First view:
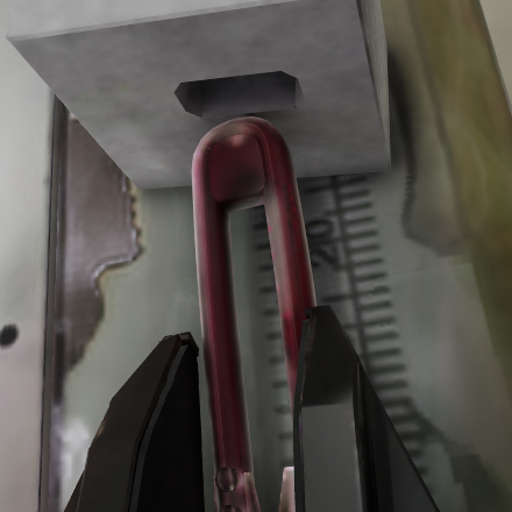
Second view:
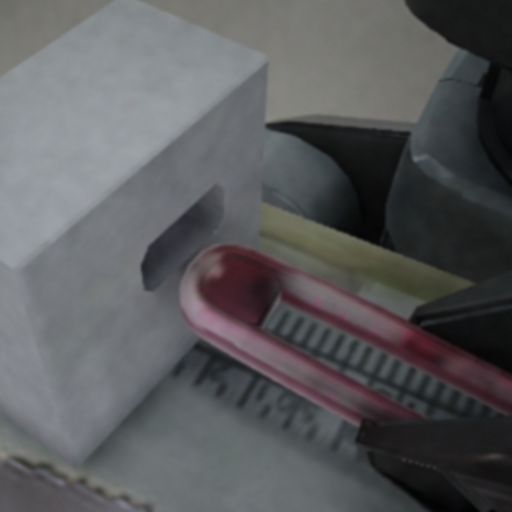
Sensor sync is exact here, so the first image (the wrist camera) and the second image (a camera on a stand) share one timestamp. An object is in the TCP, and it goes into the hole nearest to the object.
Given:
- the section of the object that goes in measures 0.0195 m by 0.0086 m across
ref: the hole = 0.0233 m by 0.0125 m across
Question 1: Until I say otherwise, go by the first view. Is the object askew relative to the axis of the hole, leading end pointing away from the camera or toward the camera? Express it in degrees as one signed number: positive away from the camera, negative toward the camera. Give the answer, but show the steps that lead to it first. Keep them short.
If it were straight, the object would be seen about 59° from end-on
It's seen about 63° from end-on
Its rear end leans 63 - 59 = 4° away from the camera, so its leading end points toward the camera
Answer: -4

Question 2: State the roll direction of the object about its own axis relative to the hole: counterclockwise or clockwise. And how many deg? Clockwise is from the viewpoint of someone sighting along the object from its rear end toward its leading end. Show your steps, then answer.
Across its leading end, its midline runs from (210, 131) to (265, 116)
Matched to the hole, that would run from (209, 129) to (266, 117)
So it's rolled about 7° counterclockwise
Answer: 7° counterclockwise

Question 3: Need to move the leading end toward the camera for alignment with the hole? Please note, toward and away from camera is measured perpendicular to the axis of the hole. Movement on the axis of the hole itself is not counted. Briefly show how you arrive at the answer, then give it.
The first view: leading end at (237, 123), hole at (239, 95)
The second view: leading end at (189, 271), hole at (184, 237)
Let g be the gap along the axis, d the offset away from the first view's camera, and s the offset to the right in the first view
s ≈ 0.1 mm
In the first view it looks 5.3 mm out along the axis: 0.84 g + 0.54 d = 5.3
In the second view it looks 4.9 mm across the axis (down is positive): 0.78 d - 0.62 s = 4.9
Solving: g = 2.2 mm, d = 6.4 mm
Answer: Yes

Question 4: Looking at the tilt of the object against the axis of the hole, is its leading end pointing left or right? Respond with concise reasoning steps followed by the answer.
Leading end at (237, 123)
50 mm back along its center line: (265, 389)
If it were straight, that would be at (221, 387)
The difference has a component of 44.7 px right
At about 6.04 px/mm, that's 44.7 / 6.04 = 7.4 mm
Its rear end leans asin(7.4 / 50) = 9° that way, so its leading end points left
Answer: Left

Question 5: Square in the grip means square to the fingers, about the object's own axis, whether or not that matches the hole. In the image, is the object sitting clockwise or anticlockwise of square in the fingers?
anticlockwise

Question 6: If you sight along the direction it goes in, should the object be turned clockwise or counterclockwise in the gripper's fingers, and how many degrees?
Clockwise, 6 degrees
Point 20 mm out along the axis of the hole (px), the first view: (232, 193)
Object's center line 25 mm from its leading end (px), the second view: (312, 335)
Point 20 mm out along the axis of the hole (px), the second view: (277, 290)
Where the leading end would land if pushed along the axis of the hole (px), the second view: (179, 265)
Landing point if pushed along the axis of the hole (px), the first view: (238, 113)
